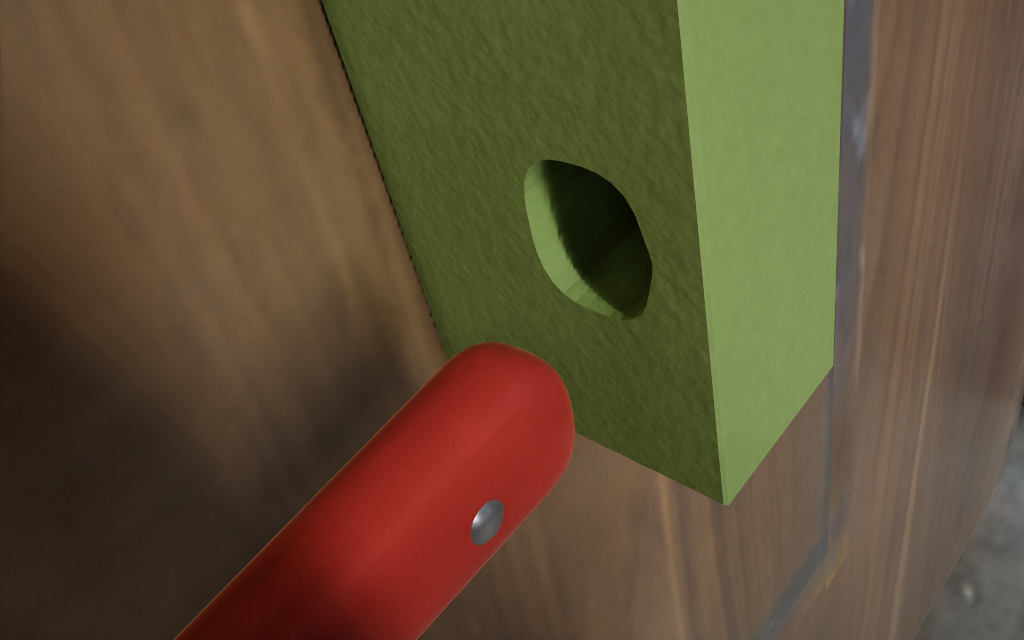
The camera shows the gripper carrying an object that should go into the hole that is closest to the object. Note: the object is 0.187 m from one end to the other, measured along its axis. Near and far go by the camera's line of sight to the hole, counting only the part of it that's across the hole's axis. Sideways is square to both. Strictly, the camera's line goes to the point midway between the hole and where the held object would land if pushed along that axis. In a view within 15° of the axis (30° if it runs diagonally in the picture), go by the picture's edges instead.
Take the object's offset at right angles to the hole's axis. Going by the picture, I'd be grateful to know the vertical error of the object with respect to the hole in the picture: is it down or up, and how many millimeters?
Down, 7.1 mm
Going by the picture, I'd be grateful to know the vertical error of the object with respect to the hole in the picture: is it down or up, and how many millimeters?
Down, 7.1 mm
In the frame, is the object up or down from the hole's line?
It's down from the line in the frame.
